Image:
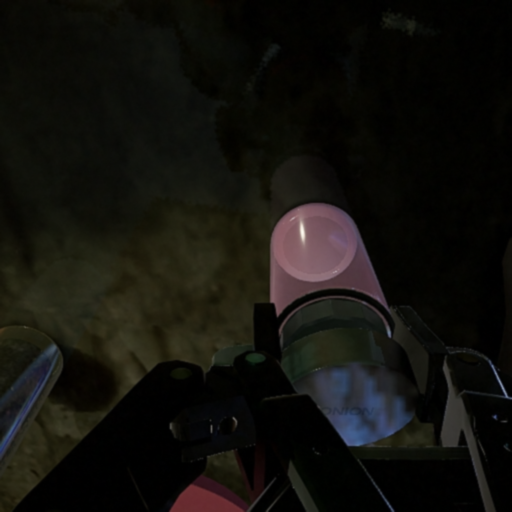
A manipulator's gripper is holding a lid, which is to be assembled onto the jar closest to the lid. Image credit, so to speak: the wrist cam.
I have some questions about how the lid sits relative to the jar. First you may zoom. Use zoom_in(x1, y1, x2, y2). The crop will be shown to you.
zoom_in(180, 262, 430, 512)
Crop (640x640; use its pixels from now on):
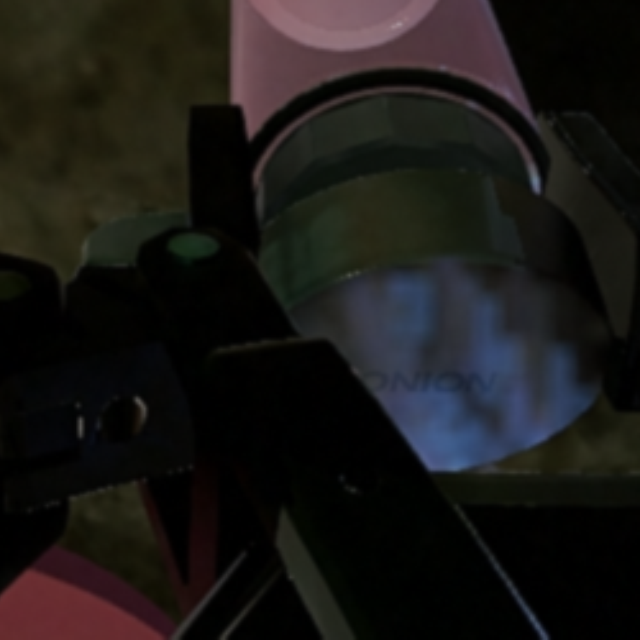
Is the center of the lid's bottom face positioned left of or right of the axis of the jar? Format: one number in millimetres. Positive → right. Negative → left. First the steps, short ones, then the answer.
Leading end at [407, 288], jar at [401, 257]
Gap along the axis ≈ 5.5 mm
Pushed straight on, it lands at [401, 258]
Its miss has a component of 0.2 px left
Scale that way ≈ 7.99 px/mm
Offset = 0.2 / 7.99 = 0.0 mm
So: 0.0
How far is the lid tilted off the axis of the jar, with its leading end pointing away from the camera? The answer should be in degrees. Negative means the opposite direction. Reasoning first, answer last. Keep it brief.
If it were straight, the lid would be seen about 42° from end-on
It's seen about 54° from end-on
Its tail end leans 54 - 42 = 12° away from the camera, so its leading end points towards the camera
So: -12
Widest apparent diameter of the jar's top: 297 px
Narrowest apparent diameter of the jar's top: 229 px
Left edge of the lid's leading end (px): [233, 315]
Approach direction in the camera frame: [0.03, -0.46, 0.89]
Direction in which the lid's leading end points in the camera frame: [-0.02, -0.63, 0.78]
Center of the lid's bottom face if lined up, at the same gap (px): [407, 287]
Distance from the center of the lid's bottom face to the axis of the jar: 0.2 mm
